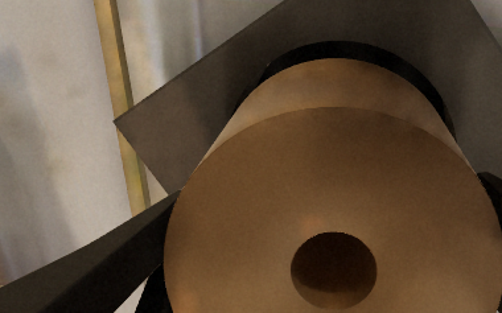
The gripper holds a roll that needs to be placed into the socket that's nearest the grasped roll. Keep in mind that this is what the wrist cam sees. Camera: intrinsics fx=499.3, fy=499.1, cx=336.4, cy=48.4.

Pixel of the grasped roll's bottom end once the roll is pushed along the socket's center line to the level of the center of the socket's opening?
[337, 166]
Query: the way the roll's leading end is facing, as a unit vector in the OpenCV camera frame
[0.01, -0.17, 0.98]
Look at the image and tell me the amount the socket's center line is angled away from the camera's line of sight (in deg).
22
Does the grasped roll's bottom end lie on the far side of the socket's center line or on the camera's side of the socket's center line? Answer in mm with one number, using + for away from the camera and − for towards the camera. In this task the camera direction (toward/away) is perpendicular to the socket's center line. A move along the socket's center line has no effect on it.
3.8
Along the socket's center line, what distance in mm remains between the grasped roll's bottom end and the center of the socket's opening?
4.2 mm
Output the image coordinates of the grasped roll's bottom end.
[336, 171]
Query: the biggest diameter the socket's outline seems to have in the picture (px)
231
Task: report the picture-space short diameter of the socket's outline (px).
217
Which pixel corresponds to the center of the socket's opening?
[340, 154]
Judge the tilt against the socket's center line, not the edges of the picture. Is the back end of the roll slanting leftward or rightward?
It slants rightward.
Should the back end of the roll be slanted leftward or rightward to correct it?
It should be slanted leftward.
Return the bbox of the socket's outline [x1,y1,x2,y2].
[227, 40, 457, 259]
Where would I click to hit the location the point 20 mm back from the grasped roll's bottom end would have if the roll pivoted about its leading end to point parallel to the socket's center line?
[329, 204]
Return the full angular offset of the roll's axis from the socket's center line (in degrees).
4
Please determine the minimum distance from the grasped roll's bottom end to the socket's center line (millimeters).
3.8
